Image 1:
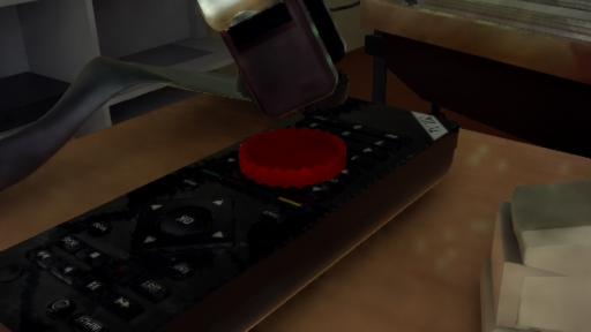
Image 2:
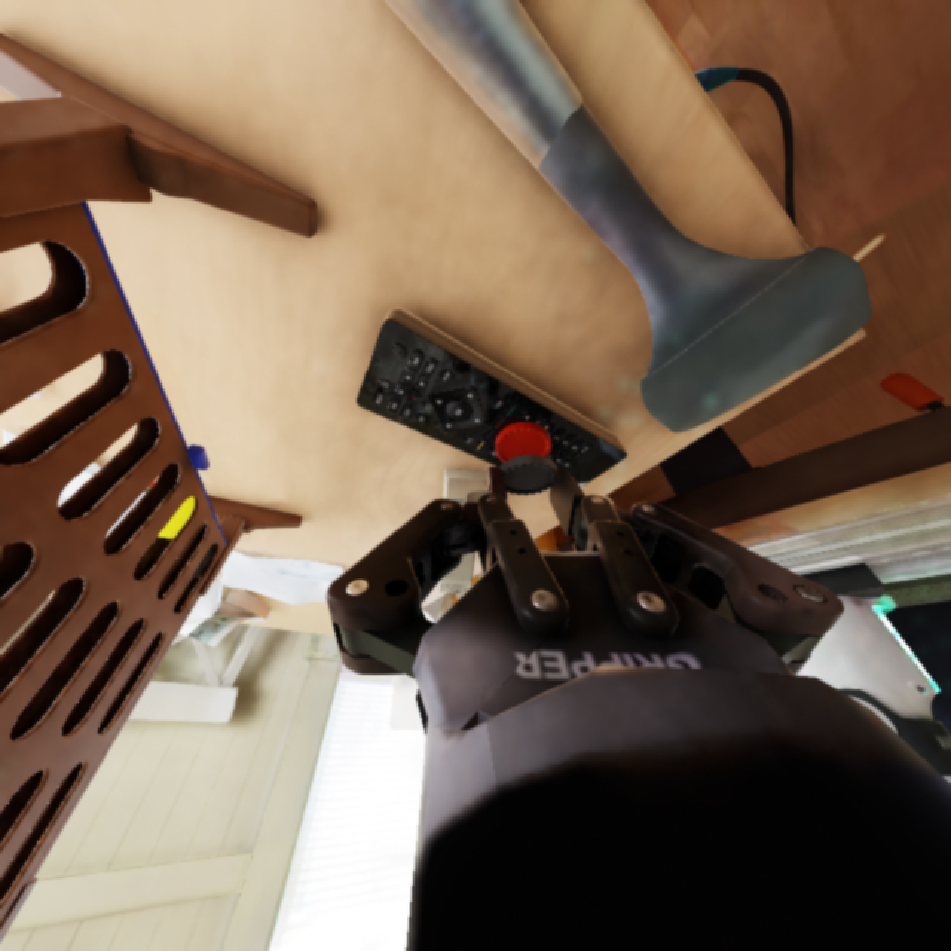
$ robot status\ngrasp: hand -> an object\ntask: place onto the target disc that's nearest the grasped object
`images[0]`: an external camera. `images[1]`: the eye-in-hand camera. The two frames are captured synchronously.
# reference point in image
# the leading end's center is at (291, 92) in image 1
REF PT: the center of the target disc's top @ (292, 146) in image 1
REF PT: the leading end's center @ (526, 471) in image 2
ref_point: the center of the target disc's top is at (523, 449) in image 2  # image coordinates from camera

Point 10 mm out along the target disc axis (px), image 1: (291, 115)
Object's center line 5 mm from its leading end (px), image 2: (527, 479)
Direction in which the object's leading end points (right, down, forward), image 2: [0.01, -0.84, 0.55]
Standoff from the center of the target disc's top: 17.2 mm
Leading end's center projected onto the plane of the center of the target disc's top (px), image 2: (523, 449)
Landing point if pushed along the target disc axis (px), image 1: (293, 145)
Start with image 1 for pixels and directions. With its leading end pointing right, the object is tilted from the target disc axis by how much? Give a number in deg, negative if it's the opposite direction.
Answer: -7
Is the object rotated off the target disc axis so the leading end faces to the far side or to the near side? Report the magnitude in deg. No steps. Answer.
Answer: Far side, 1°
